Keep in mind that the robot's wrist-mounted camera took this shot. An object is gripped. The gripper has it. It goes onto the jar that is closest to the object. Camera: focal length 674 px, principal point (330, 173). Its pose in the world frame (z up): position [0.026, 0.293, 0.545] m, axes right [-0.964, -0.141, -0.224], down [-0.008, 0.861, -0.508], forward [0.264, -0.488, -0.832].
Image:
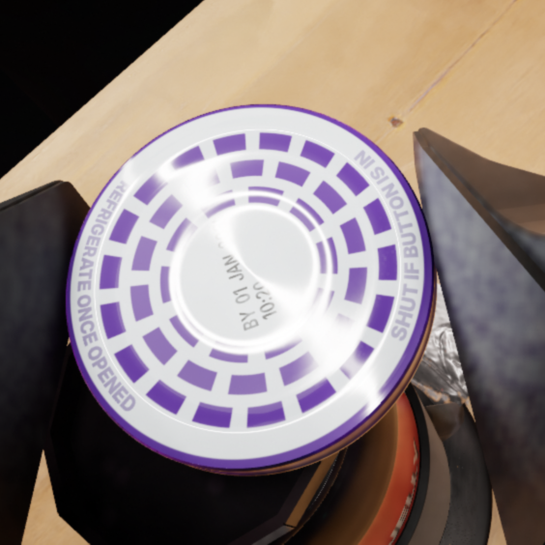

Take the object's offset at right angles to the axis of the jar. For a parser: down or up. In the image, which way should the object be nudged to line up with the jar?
down
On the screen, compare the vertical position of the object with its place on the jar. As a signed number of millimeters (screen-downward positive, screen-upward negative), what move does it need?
+17.3 mm
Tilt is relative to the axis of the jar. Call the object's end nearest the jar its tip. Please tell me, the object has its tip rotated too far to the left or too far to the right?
Too far to the left.
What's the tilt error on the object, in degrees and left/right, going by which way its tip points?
6.7° left
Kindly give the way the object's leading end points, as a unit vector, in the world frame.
[0.13, -0.12, -0.98]
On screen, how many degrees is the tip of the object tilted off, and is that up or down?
8.1°, up
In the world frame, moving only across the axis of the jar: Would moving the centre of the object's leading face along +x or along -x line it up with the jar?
+x
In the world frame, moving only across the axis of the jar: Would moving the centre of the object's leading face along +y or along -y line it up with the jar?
+y
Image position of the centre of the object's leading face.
(256, 280)
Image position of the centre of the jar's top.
(186, 393)
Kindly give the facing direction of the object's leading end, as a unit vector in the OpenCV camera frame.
[0.11, 0.39, 0.91]
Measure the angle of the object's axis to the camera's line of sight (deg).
18.9
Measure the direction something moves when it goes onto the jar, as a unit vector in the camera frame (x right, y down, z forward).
[0.22, 0.51, 0.83]
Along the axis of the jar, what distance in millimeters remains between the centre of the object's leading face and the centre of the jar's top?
10.7 mm
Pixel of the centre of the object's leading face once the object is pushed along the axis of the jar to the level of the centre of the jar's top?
(273, 300)
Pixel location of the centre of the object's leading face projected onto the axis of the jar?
(162, 379)
